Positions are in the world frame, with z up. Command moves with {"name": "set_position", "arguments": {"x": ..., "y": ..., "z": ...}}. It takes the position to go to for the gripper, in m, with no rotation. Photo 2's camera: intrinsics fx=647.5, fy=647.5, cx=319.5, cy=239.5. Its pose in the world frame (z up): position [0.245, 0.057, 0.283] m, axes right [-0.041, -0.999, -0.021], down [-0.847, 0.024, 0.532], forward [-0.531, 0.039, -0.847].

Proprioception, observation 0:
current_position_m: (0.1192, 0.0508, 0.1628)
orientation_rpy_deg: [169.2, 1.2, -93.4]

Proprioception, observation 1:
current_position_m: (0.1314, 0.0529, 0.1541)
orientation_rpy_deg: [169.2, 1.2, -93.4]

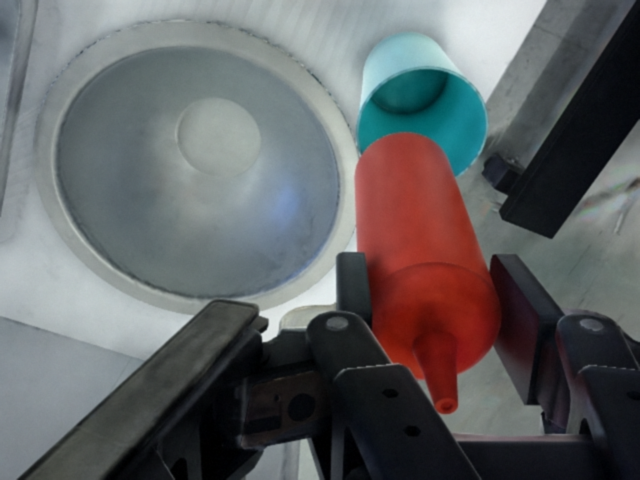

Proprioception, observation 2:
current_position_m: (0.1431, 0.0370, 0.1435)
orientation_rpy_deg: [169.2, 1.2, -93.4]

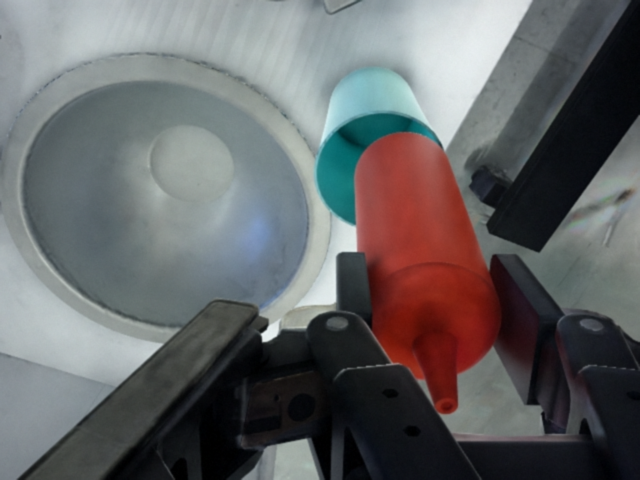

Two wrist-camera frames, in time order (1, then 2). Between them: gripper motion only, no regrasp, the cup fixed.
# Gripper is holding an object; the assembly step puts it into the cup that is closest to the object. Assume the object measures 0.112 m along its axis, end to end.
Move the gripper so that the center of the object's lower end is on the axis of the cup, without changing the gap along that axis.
{"name": "set_position", "arguments": {"x": 0.1412, "y": 0.0444, "z": 0.1435}}
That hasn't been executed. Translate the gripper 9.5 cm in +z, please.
{"name": "set_position", "arguments": {"x": 0.1431, "y": 0.0370, "z": 0.2385}}
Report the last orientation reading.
[169.2, 1.2, -93.4]
